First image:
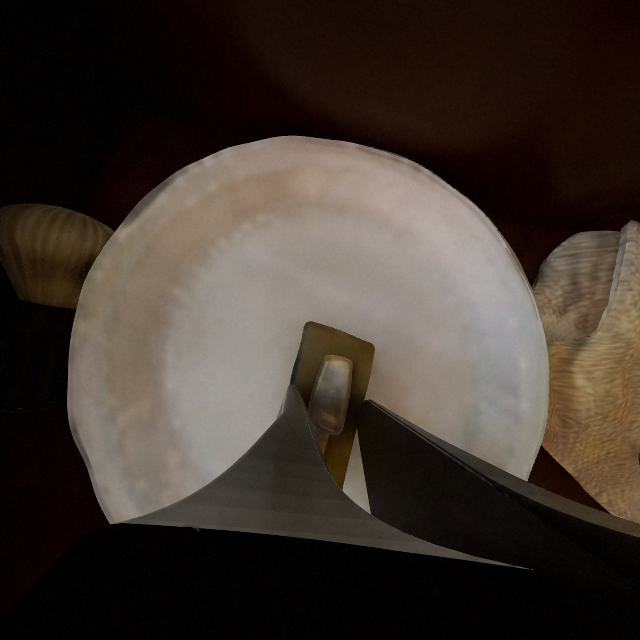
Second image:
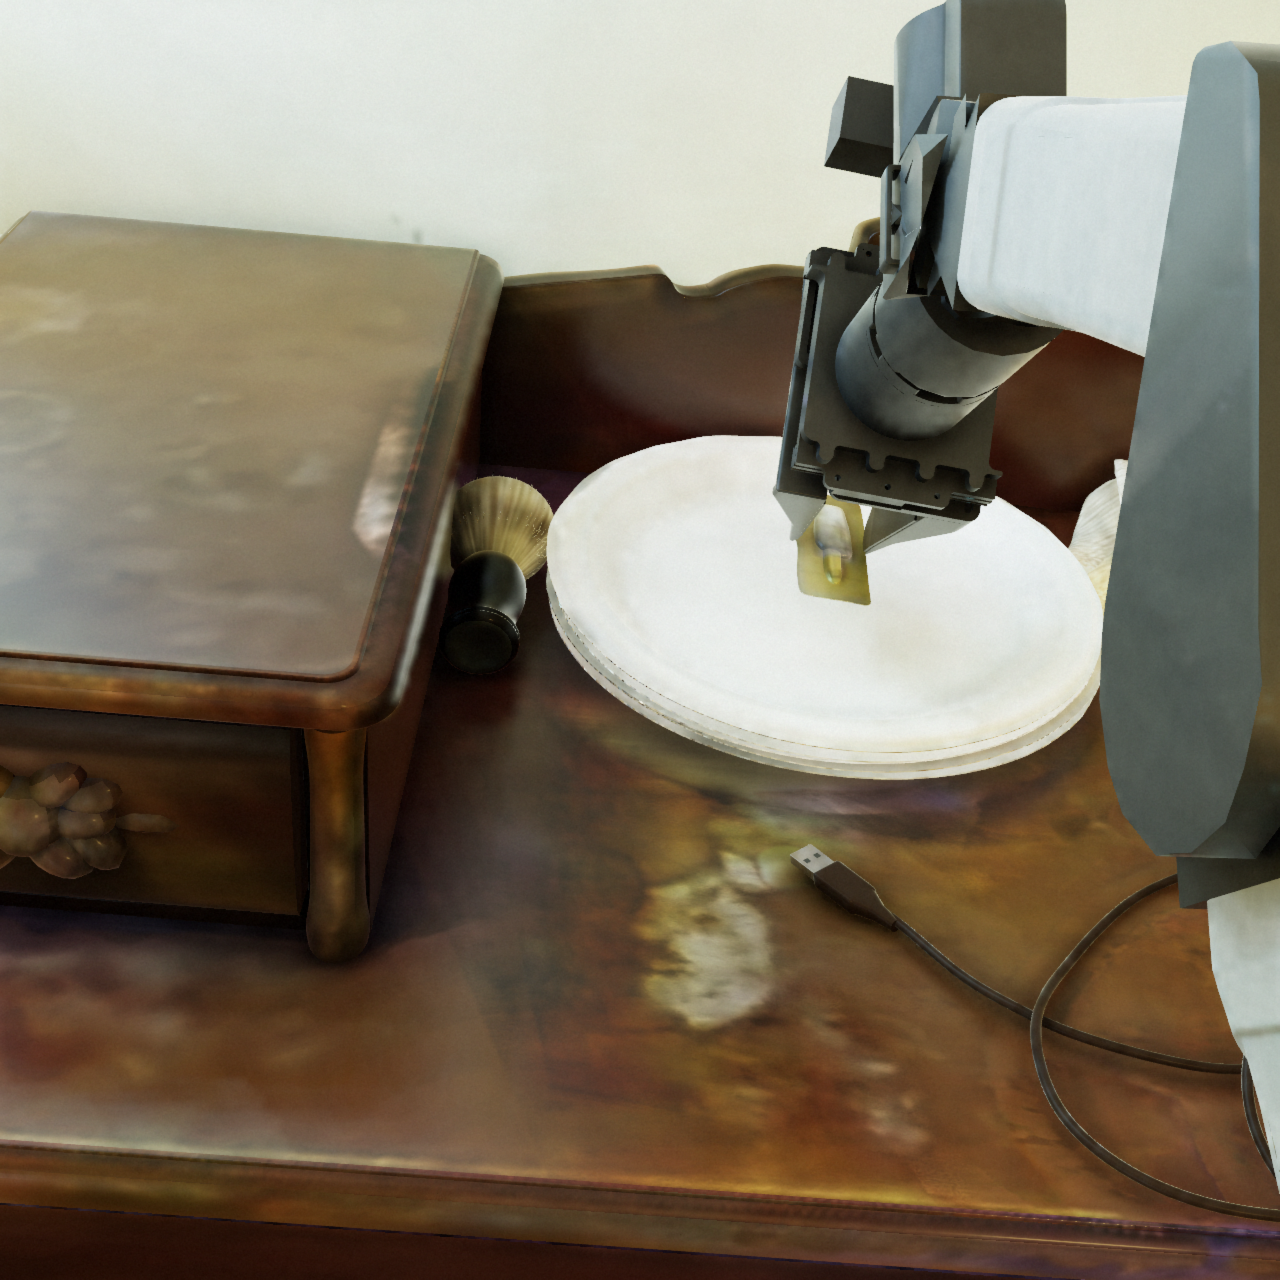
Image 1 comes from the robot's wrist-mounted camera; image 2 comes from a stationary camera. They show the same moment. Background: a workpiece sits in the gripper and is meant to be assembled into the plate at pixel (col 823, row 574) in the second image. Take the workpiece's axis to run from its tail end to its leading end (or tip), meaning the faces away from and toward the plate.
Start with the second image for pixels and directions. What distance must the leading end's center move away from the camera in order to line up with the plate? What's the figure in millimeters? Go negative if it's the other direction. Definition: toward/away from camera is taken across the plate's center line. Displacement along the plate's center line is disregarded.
17.5
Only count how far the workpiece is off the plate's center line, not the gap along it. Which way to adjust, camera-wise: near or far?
Far.
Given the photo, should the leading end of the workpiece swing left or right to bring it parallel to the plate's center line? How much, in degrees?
Right, 8 degrees
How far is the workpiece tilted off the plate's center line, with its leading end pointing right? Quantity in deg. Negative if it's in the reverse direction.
-8
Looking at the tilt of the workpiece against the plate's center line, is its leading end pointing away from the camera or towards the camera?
Away
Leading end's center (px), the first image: (322, 411)
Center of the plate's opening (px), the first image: (329, 368)
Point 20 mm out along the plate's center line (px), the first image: (335, 371)
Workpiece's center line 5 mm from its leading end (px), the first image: (325, 416)
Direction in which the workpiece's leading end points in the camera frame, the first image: [-0.18, -0.06, 0.98]
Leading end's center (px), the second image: (828, 545)
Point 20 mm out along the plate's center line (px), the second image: (830, 537)
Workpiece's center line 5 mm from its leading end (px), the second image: (831, 537)
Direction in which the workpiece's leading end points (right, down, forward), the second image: [-0.19, 0.71, 0.68]
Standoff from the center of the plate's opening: 26.0 mm
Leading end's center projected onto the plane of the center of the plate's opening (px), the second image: (820, 594)
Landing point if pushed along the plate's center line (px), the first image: (317, 400)
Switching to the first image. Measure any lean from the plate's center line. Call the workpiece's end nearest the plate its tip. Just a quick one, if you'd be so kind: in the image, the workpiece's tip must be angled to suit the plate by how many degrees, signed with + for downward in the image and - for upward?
+10°
